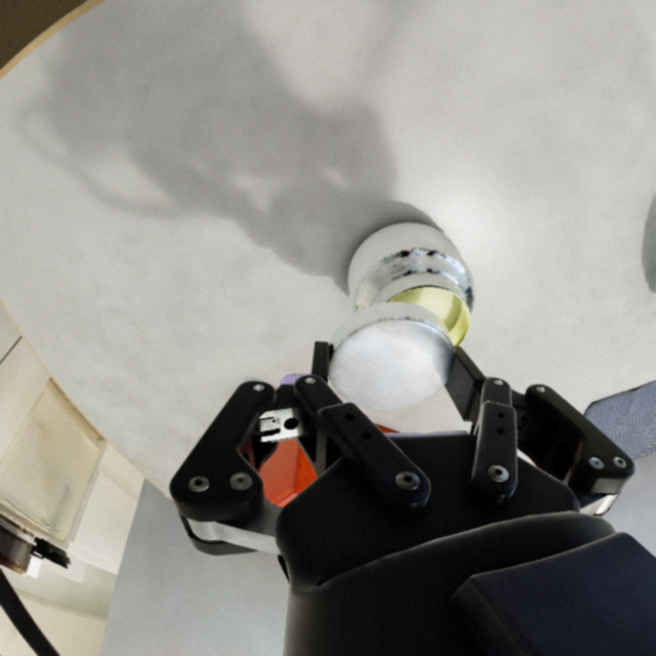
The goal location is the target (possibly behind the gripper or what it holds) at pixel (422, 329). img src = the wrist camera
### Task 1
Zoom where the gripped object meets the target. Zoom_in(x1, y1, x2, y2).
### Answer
zoom_in(240, 150, 560, 470)
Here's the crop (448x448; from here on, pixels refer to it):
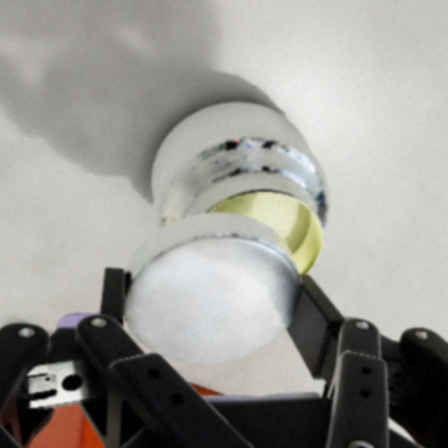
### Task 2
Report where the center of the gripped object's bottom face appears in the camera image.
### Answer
(210, 284)
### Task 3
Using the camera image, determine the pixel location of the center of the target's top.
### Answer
(255, 251)
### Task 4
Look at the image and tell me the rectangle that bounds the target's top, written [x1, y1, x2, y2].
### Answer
[185, 191, 323, 301]
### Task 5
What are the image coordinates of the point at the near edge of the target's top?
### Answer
(244, 192)
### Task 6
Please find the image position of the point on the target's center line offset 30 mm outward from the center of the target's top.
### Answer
(270, 304)
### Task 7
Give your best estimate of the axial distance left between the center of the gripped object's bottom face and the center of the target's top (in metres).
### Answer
0.0189
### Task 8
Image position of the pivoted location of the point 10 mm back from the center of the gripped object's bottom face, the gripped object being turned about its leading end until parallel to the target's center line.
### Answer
(213, 304)
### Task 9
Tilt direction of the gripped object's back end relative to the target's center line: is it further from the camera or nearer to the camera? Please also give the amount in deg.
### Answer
1 deg nearer
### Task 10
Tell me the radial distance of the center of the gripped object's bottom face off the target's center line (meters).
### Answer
0.0207
